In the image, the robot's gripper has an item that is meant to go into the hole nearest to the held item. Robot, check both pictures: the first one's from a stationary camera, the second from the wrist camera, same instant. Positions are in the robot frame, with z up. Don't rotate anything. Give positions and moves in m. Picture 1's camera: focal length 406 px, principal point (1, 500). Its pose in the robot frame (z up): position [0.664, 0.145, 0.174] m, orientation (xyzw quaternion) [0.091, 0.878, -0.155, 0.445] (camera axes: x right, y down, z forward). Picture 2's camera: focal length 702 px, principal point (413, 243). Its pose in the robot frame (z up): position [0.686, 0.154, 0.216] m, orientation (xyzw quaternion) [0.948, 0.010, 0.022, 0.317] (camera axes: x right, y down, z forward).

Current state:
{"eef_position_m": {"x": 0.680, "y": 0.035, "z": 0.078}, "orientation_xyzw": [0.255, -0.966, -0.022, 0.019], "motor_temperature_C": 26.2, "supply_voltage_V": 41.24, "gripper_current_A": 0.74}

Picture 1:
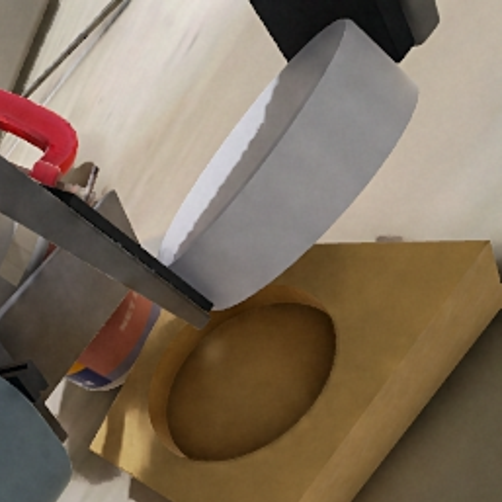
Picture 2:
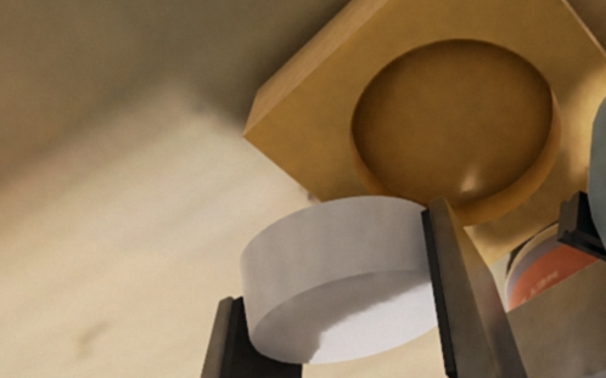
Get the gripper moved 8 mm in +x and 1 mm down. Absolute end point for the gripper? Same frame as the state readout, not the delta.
{"x": 0.688, "y": 0.035, "z": 0.077}
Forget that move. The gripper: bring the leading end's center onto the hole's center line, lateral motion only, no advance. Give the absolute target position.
{"x": 0.709, "y": 0.060, "z": 0.078}
